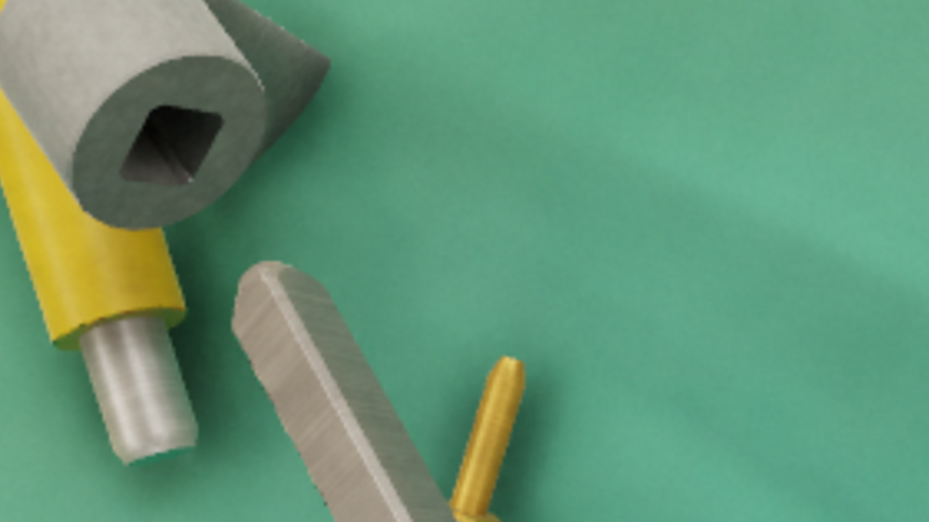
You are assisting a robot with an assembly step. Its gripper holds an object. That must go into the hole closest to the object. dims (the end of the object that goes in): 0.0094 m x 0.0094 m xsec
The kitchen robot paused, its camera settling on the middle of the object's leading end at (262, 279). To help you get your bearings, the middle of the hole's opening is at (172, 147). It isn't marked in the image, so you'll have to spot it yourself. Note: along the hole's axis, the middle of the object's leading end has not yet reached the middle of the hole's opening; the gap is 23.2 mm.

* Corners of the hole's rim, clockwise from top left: (154, 103), (228, 115), (188, 187), (115, 179)
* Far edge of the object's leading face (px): (274, 296)
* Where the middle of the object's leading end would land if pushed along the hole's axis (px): (165, 139)
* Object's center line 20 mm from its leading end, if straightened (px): (351, 406)
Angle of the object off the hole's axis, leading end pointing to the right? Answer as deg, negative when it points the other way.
5.2
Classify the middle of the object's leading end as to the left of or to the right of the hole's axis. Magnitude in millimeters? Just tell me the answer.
0.1 mm left
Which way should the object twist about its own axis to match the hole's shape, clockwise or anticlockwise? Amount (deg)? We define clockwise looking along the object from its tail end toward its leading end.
2.8 degrees anticlockwise
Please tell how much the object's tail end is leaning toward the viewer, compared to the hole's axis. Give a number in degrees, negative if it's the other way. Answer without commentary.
4.4
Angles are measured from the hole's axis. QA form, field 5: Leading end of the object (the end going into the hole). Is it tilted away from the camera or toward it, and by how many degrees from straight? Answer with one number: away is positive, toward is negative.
4.4°
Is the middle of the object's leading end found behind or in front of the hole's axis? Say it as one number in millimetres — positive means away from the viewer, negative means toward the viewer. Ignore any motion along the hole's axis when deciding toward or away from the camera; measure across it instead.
-1.8
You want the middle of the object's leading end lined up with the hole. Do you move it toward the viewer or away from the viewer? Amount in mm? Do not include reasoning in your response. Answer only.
1.8 mm away
